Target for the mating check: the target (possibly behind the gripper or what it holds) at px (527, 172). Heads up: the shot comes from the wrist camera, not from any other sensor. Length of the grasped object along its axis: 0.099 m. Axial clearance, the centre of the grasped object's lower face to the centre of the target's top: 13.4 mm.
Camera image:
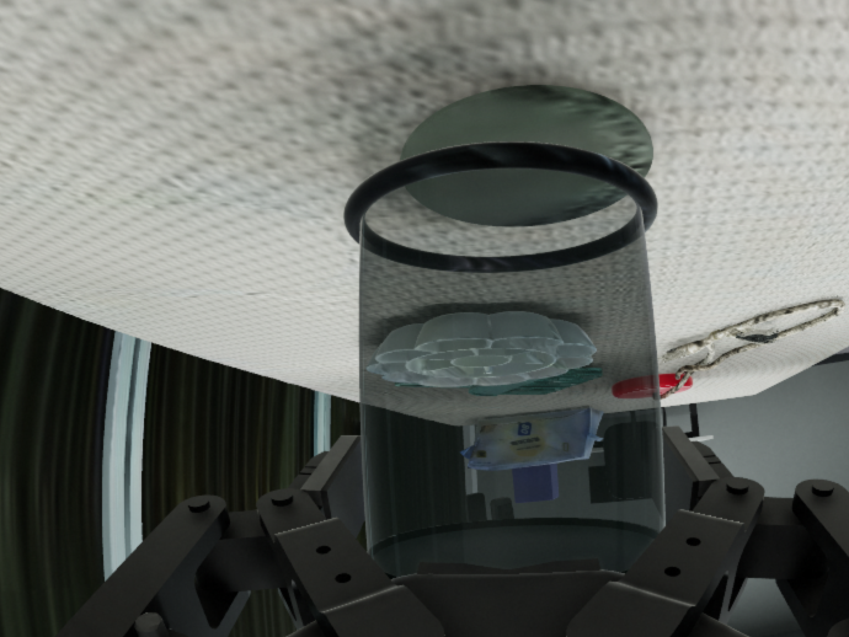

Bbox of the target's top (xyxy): [399, 91, 654, 227]
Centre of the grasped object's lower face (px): (499, 212)
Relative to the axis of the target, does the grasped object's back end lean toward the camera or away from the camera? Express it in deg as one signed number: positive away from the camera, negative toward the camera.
5
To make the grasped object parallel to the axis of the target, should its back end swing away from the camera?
No
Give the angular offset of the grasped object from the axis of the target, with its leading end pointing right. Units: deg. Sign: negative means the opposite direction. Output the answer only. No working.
1
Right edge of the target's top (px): (652, 166)
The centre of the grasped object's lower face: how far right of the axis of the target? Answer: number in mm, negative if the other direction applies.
-9.3
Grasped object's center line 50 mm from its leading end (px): (507, 383)
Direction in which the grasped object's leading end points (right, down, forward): [-0.04, -0.98, 0.20]
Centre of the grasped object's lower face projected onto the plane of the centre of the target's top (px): (497, 174)
